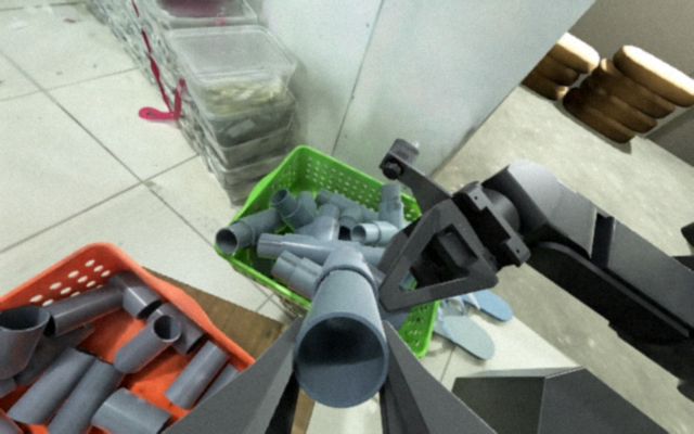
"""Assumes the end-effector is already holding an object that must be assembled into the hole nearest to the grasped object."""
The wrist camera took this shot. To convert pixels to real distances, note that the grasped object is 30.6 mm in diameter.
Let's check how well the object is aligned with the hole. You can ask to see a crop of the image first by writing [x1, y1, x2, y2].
[250, 210, 430, 390]
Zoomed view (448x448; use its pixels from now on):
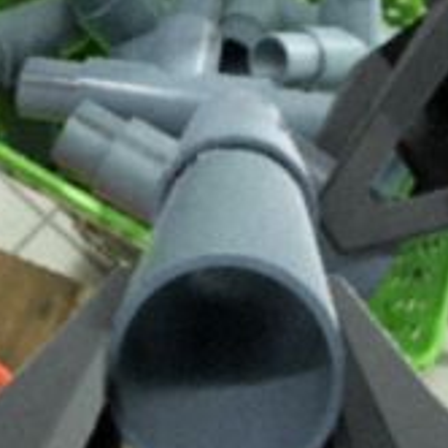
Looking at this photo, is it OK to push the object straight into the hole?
Not yet. Move the object 1.5 mm to the far side. Then push it straight in.
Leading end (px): (235, 221)
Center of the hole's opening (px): (234, 218)
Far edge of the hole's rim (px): (232, 292)
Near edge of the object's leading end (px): (237, 149)
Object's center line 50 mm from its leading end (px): (226, 346)
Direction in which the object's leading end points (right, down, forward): [0.02, -0.01, 1.00]
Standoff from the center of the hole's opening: 7.1 mm
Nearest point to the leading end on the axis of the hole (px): (234, 228)
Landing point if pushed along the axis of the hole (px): (235, 211)
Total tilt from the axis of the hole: 1.5°
